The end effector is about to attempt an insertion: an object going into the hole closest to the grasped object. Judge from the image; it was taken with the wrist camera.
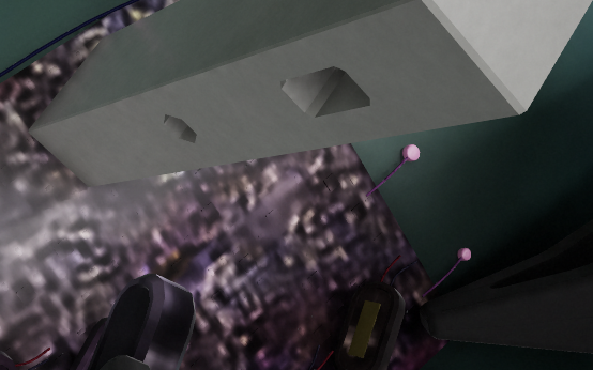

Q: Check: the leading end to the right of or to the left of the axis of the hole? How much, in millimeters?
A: 2.4 mm left
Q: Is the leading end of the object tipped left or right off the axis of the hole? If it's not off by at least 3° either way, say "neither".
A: Left
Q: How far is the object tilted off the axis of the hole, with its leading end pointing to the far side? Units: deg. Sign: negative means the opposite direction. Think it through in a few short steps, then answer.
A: If it were straight, the object would be seen about 74° from end-on
It's seen about 83° from end-on
Its back end leans 83 - 74 = 9° to the far side, so its leading end points to the near side
Answer: -9
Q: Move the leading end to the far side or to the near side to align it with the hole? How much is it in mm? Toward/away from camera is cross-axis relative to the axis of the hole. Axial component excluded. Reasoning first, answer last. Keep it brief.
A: Leading end at [166, 279], hole at [323, 93]
Gap along the axis ≈ 29.5 mm
Pushed straight in, it lands at [311, 72]
Its miss has a component of 10.8 px to the near side
Scale that way ≈ 4.59 px/mm
Offset = 10.8 / 4.59 = 2.4 mm
Answer: 2.4 mm to the far side
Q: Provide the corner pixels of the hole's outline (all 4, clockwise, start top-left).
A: [275, 82], [339, 64], [375, 104], [309, 118]
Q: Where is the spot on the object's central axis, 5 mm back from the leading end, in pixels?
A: [148, 325]
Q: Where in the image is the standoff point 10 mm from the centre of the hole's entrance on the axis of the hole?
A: [278, 158]
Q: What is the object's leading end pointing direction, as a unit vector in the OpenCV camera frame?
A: [0.36, -0.92, 0.17]
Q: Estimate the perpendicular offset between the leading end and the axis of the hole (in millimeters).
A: 3.4
